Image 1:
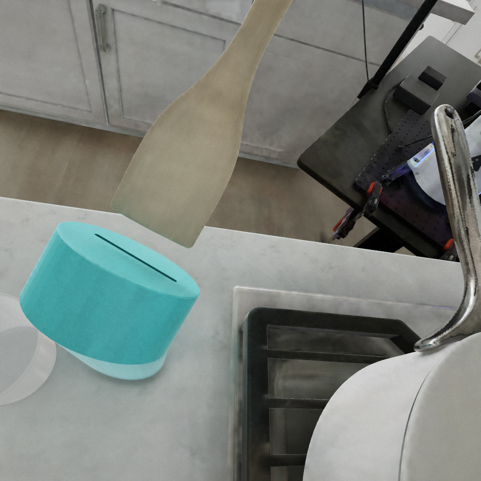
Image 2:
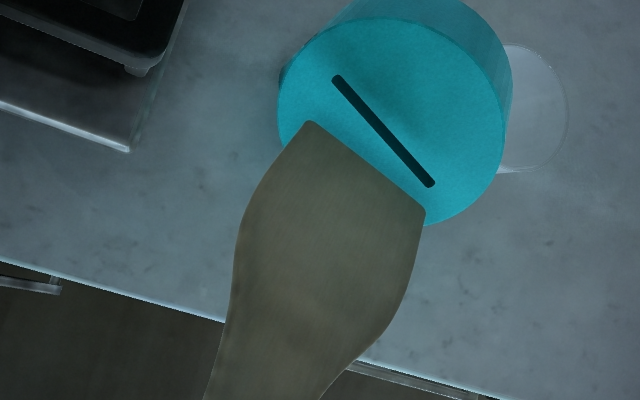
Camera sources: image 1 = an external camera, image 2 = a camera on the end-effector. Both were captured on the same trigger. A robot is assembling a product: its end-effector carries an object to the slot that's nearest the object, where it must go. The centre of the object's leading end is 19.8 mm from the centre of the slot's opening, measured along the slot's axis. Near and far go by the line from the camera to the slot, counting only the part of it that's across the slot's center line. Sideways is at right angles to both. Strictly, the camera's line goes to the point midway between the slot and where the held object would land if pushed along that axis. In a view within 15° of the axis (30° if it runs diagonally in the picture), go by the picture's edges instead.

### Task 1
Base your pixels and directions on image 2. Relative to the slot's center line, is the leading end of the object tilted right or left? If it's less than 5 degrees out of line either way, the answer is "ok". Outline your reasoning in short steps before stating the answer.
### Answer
Leading end at (368, 164)
50 mm back along its center line: (332, 239)
If it were straight, that would be at (329, 237)
The difference has a component of 2.5 px right
At about 3.03 px/mm, that's 2.5 / 3.03 = 0.8 mm
Its rear end leans asin(0.8 / 50) = 1° that way, so its leading end points left
So: ok

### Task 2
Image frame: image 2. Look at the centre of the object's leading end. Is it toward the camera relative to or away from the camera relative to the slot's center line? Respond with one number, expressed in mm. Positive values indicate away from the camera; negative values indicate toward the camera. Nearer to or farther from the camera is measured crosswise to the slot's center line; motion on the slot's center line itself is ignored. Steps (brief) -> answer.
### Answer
Image 2: leading end at (368, 164), slot at (384, 132)
Image 1: leading end at (150, 229), slot at (135, 257)
Let g be the gap along the axis, d the offset away from image 2's camera, and s the offset to the right in image 2
s ≈ 0.2 mm
In image 2 it looks 14.0 mm out along the axis: 0.49 g + 0.87 d = 14.0
In image 1 it looks 20.3 mm out along the axis: 0.97 g + 0.25 d - 0.03 s = 20.3
Solving: g = 19.6 mm, d = 5.0 mm
So: 5.0

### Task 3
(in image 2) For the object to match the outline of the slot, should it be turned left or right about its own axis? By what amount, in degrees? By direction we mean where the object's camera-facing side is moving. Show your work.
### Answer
Across its leading end, its midline runs from (314, 122) to (420, 206)
Matched to the slot, that would run from (321, 114) to (412, 212)
So it's rolled about 10° left
So: Right, 10 degrees
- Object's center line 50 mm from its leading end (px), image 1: (185, 163)
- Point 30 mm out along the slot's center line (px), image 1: (158, 217)
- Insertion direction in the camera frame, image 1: [-0.50, 0.87, 0.04]
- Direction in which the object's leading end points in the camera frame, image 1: [-0.49, 0.87, 0.04]
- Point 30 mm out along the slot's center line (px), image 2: (365, 168)
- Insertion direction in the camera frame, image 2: [0.31, -0.53, 0.79]
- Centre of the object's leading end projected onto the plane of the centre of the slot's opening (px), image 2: (380, 142)
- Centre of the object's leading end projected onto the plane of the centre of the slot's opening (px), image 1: (135, 255)
